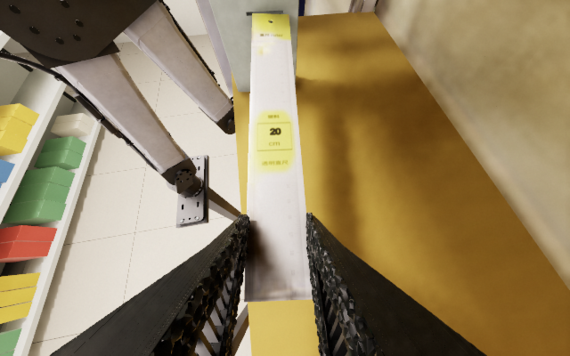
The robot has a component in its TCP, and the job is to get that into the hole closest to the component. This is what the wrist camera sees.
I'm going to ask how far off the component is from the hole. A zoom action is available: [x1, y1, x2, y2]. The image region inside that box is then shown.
[230, 0, 360, 130]
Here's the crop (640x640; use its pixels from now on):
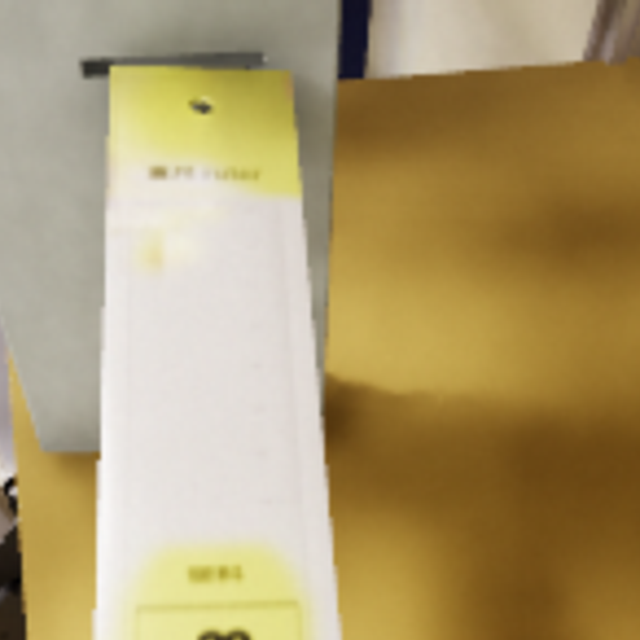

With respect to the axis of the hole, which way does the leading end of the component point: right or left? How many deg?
0°

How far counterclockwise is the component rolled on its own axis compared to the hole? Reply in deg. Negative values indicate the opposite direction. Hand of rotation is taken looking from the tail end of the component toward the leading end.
-3

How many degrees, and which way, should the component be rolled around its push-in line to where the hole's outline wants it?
3° counterclockwise.
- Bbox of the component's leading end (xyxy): [110, 65, 290, 76]

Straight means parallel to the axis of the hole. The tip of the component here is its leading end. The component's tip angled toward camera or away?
toward

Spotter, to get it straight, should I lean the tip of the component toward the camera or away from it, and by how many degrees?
Away from the camera, 4°
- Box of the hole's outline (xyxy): [78, 51, 264, 77]
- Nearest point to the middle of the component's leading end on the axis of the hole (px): (172, 70)
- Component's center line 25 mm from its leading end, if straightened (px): (203, 138)
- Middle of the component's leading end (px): (201, 71)
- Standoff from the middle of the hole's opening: 3 mm

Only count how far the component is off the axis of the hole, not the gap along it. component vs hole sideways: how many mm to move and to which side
6 mm, left
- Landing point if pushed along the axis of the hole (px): (200, 64)
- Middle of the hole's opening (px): (172, 63)
